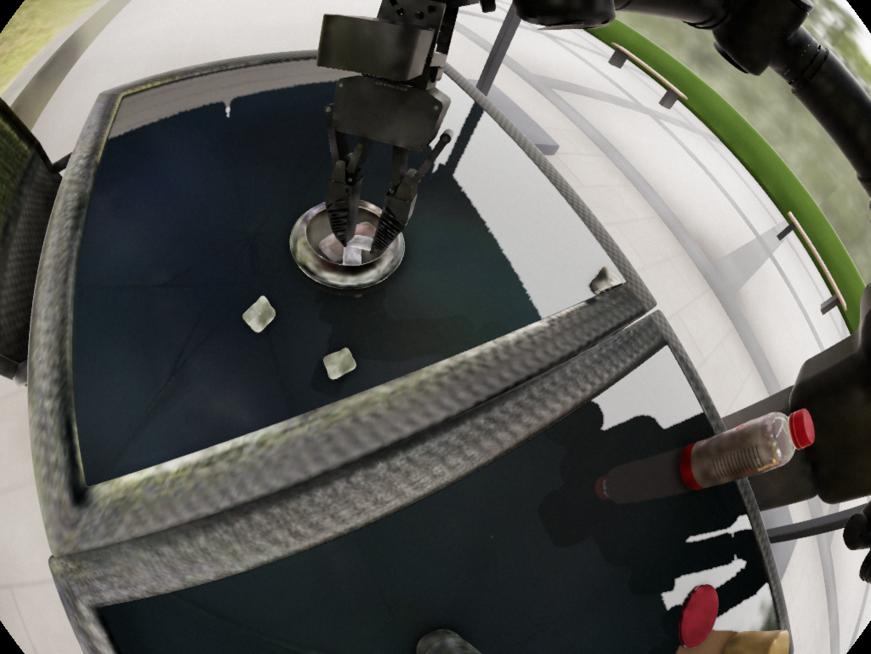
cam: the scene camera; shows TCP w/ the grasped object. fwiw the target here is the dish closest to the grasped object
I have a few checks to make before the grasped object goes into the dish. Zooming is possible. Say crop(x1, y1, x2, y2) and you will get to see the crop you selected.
crop(260, 210, 450, 400)
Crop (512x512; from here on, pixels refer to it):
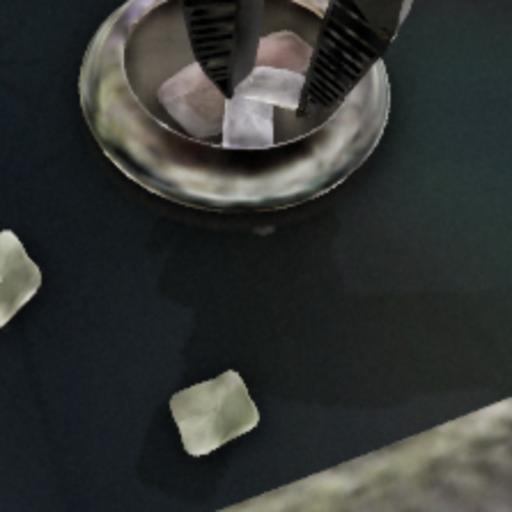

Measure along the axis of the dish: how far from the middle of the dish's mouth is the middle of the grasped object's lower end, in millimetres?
10.9 mm

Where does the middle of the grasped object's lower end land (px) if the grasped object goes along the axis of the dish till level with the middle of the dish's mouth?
(272, 109)

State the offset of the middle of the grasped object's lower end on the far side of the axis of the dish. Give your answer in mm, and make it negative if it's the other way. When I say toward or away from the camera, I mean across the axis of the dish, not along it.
-25.0

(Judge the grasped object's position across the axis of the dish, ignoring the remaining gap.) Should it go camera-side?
No.

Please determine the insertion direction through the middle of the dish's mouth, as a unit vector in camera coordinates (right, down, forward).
[-0.28, 0.47, 0.84]

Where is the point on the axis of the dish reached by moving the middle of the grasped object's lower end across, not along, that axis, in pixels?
(242, 34)

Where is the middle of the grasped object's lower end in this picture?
(275, 90)

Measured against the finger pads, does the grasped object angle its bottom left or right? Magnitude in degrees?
Unclear from this view: somewhere between 28° left and 17° right. I'd look again from closer, or from another side.

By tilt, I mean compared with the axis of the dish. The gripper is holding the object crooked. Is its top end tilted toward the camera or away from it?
away

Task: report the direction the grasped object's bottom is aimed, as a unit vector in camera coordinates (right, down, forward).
[-0.29, 0.80, 0.53]

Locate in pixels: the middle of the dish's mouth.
(239, 54)
